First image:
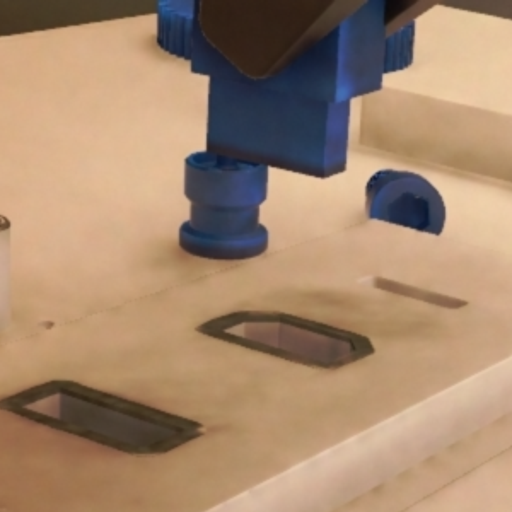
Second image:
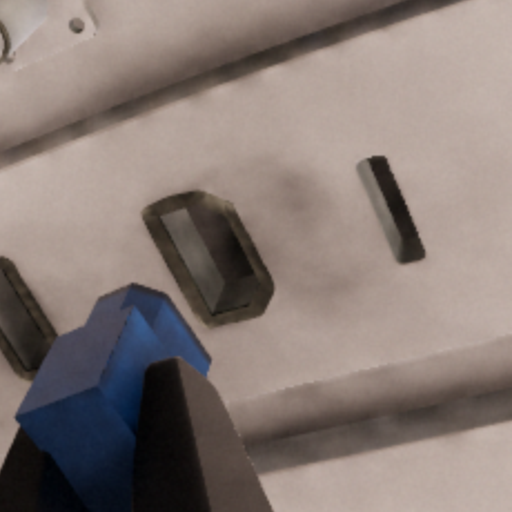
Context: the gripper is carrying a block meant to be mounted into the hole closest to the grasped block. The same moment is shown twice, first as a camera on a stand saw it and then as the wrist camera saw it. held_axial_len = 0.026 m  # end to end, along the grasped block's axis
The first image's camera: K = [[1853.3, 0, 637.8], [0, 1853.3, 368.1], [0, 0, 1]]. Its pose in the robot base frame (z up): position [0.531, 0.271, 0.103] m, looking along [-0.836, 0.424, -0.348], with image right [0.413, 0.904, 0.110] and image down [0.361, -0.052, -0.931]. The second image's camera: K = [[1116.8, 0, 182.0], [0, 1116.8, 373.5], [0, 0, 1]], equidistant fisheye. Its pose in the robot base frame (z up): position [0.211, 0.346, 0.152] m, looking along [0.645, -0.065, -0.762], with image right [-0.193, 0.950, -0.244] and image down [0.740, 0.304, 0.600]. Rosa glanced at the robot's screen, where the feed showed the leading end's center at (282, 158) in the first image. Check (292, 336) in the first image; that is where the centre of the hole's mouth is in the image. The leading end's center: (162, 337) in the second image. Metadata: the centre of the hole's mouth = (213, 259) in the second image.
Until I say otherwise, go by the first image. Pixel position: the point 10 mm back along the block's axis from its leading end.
(286, 83)
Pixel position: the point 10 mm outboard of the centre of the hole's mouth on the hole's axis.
(296, 265)
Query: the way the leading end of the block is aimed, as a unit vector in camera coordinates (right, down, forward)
[-0.12, 0.93, 0.34]
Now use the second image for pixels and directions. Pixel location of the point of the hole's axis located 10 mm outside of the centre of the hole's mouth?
(198, 296)
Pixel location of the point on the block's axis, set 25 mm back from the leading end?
(107, 466)
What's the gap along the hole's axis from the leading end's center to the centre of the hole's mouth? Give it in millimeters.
24 mm
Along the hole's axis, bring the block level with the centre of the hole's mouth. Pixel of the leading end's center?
(204, 243)
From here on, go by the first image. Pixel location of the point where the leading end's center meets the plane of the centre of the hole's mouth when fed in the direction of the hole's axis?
(274, 331)
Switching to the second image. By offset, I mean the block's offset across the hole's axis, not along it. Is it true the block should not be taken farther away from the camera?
No
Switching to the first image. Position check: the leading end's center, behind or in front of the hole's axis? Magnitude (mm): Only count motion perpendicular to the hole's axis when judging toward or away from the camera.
Behind, 2 mm
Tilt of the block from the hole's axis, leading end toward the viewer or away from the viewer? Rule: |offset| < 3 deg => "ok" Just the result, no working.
ok
